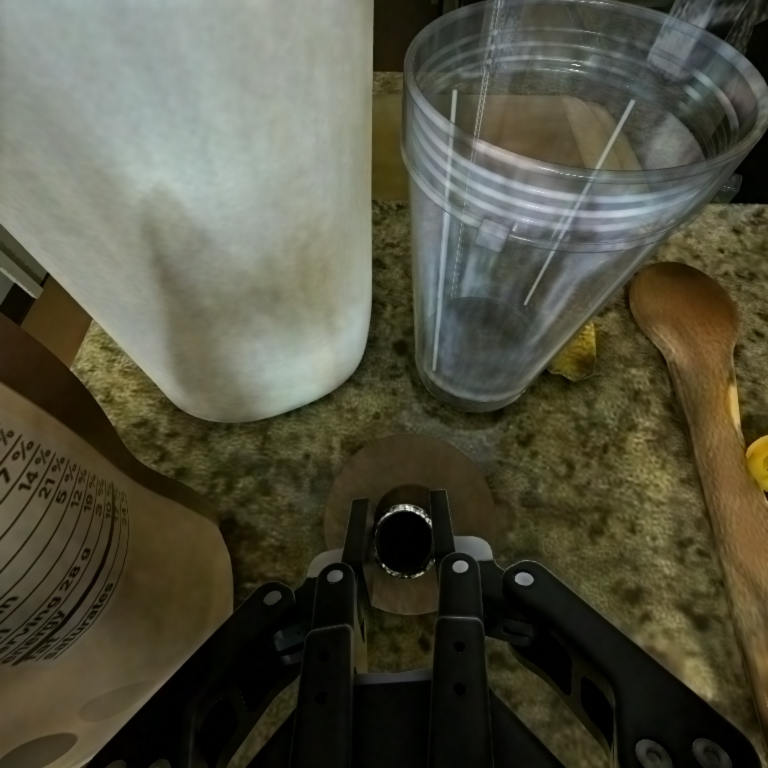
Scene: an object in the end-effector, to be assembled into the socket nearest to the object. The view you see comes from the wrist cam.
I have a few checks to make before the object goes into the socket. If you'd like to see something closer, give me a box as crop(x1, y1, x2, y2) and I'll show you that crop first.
crop(300, 420, 500, 620)
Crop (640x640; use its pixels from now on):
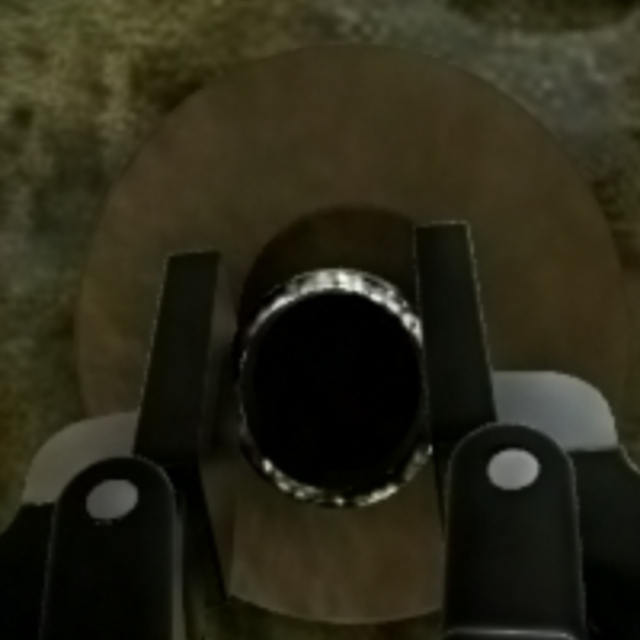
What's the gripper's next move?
Tilt the object's tail end 8° right and 4° toward the bottom of the picture, pivoting on its leading end. Move the object 3.1 mm right and 5.3 mm toward the top of the picture. Then slide it straight in.
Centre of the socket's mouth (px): x=353, y=322
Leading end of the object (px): x=338, y=377
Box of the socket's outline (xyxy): [237, 203, 468, 445]
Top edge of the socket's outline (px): x=352, y=203
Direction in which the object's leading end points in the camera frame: [0.11, 0.25, 0.96]
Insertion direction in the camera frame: [-0.03, 0.17, 0.98]
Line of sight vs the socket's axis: 10°
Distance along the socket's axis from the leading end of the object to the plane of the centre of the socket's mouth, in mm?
Unclear from nearly end-on: about 7 to 27 mm. A look from the side would settle it.
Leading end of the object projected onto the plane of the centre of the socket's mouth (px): x=332, y=361
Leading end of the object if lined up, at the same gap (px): x=360, y=336
